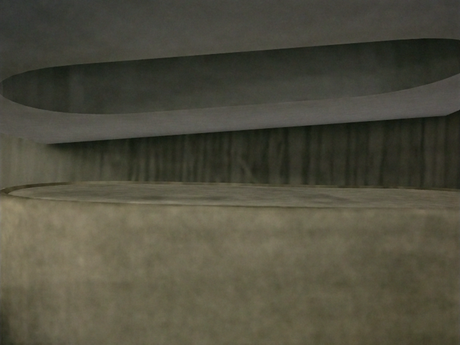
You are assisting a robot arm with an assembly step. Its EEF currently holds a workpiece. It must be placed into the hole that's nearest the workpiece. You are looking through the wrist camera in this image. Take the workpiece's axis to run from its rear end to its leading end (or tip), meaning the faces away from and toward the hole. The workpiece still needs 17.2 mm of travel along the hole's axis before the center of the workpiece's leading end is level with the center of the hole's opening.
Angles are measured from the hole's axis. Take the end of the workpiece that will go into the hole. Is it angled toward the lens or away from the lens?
Toward the lens

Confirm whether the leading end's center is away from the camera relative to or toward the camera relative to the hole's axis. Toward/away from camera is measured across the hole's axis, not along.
toward

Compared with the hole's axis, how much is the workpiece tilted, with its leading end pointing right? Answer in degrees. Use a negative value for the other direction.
5

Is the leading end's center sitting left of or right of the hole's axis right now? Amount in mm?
right, 2 mm

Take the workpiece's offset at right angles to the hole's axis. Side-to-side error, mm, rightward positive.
2 mm
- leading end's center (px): (257, 189)
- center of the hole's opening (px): (238, 84)
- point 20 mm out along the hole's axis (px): (246, 208)
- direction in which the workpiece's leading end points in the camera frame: [0.01, -1.00, -0.05]
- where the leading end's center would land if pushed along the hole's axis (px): (249, 71)
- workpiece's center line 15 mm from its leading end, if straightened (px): (265, 295)
